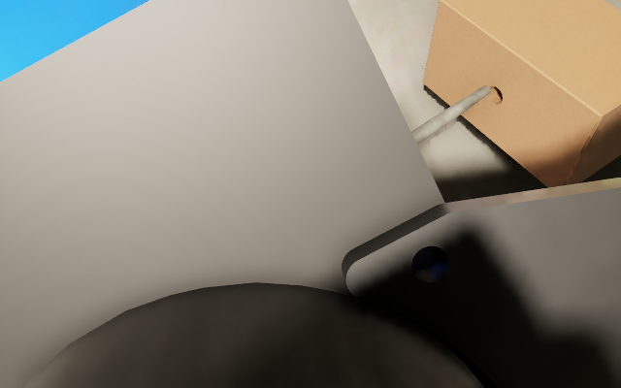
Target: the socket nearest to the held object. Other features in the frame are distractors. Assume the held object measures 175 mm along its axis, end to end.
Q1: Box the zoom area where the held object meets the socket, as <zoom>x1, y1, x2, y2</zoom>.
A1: <zoom>410, 40, 510, 140</zoom>
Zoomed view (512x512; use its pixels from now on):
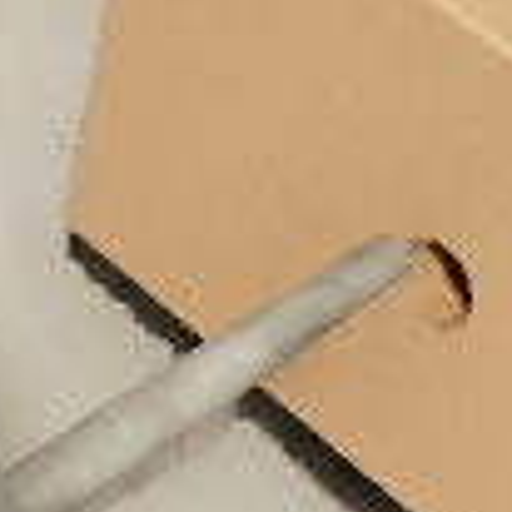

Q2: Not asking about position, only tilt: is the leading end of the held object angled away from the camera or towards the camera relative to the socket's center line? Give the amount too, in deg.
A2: Towards, 2 deg

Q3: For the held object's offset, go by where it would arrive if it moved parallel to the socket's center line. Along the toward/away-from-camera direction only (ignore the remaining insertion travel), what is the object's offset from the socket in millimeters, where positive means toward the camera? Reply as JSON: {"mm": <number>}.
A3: {"mm": -0.7}

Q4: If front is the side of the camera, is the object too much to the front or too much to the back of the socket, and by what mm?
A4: Too much to the back, 0.7 mm.
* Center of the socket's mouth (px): [433, 284]
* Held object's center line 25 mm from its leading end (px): [83, 461]
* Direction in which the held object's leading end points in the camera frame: [0.79, -0.52, 0.33]
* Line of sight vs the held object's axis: 53 deg
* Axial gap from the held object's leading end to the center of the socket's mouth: 1.0 mm
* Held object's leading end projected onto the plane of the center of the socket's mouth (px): [403, 248]
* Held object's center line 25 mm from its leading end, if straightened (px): [75, 430]
